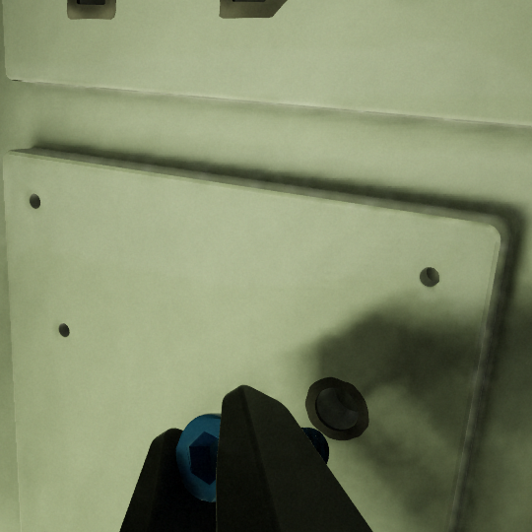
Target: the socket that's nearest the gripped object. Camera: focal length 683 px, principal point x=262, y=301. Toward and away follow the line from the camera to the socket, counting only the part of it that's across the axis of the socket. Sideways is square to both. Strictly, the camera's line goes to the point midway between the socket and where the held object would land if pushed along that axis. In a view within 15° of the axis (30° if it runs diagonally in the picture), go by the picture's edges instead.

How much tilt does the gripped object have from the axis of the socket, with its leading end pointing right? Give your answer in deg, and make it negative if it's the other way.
+21
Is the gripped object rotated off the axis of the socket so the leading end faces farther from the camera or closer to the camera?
farther
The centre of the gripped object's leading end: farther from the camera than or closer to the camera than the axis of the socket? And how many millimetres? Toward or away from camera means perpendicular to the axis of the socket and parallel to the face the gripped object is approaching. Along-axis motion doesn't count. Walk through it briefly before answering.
Leading end at x=310, y=450, socket at x=336, y=409
Gap along the axis ≈ 9.0 mm
Pushed straight in, it lands at x=329, y=430
Its miss has a component of 19.4 px farther from the camera
Scale that way ≈ 4.38 px/mm
Offset = 19.4 / 4.38 = 4.4 mm
Answer: farther, 4.4 mm
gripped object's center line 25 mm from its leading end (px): x=220, y=456
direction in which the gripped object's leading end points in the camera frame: [0.61, 0.14, 0.78]
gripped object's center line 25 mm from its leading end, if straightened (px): x=241, y=521
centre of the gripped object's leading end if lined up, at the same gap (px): x=317, y=428
